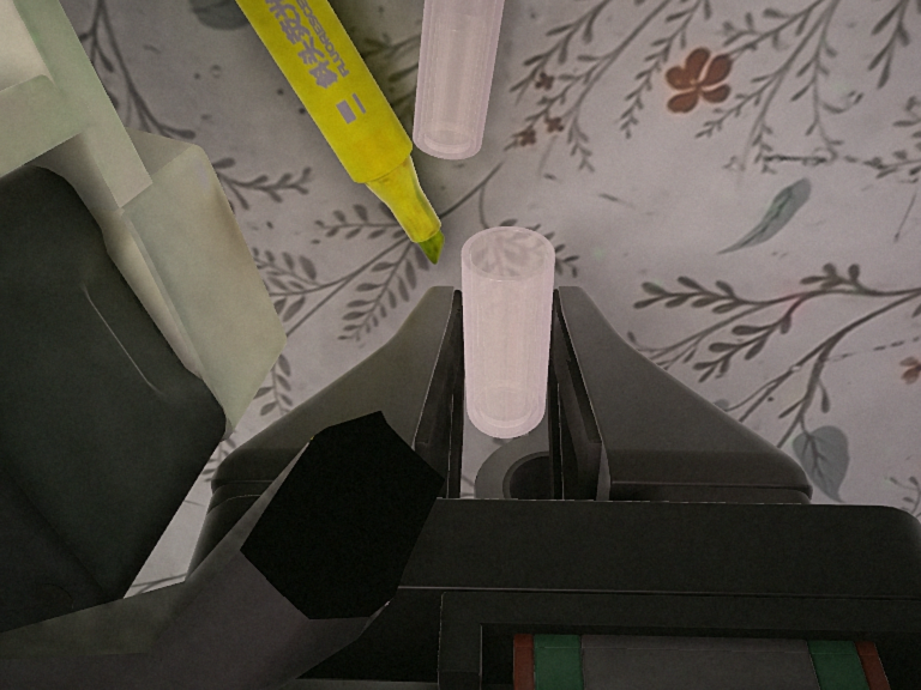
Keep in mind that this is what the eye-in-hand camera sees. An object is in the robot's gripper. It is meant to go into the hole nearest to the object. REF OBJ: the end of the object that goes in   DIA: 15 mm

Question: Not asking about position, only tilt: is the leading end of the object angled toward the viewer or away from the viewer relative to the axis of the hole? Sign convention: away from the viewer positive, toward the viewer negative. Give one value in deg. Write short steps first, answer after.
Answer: If it were straight, the object would be seen about 47° from end-on
It's seen about 44° from end-on
Its rear end leans 47 - 44 = 3° toward the viewer, so its leading end points away from the viewer
So: 3

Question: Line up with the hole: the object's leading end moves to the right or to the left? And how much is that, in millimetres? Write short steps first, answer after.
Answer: Leading end at (505, 410), hole at (555, 488)
Gap along the axis ≈ 20.9 mm
Pushed straight in, it lands at (504, 486)
Its miss has a component of 51.1 px to the left
Scale that way ≈ 4.97 px/mm
Offset = 51.1 / 4.97 = 10.3 mm
So: 10.3 mm right
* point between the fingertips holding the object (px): (504, 323)
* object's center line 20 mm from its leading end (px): (506, 329)
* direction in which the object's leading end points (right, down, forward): [0.02, 0.75, 0.67]
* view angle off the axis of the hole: 43 degrees
